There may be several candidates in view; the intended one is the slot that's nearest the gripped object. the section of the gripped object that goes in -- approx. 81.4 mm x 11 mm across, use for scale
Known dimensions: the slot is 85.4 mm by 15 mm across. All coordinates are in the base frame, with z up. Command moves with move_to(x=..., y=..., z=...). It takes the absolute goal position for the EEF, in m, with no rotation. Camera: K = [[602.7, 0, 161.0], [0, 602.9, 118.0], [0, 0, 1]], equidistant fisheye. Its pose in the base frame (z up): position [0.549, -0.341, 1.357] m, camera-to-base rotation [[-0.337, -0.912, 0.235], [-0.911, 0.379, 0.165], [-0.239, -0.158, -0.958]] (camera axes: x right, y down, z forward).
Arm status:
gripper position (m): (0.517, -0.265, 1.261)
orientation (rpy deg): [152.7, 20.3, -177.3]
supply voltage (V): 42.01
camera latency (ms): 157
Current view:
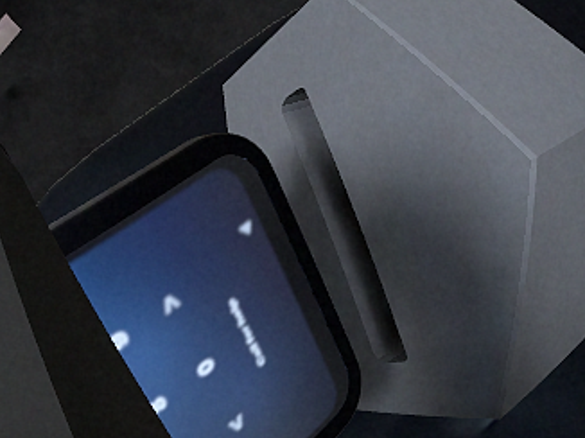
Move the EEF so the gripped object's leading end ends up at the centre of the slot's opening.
move_to(x=0.521, y=-0.278, z=1.227)
